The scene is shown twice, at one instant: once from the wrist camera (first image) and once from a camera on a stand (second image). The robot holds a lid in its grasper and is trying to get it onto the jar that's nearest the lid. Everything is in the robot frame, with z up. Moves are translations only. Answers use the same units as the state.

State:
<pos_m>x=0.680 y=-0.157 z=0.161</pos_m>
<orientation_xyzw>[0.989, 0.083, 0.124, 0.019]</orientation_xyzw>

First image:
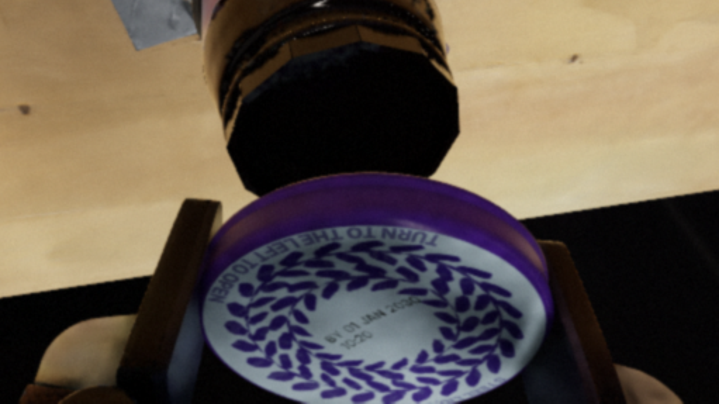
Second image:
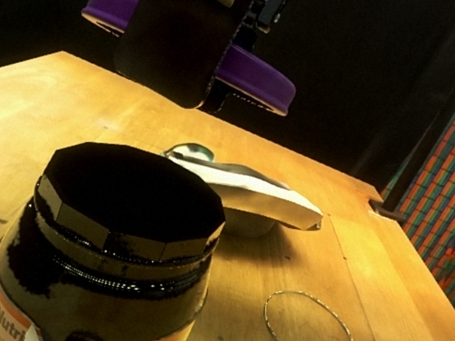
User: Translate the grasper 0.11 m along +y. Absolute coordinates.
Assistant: x=0.680 y=-0.047 z=0.161

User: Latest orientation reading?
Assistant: [0.989, 0.083, 0.124, 0.019]

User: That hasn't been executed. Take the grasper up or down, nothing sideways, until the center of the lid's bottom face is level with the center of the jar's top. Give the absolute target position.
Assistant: x=0.680 y=-0.157 z=0.119
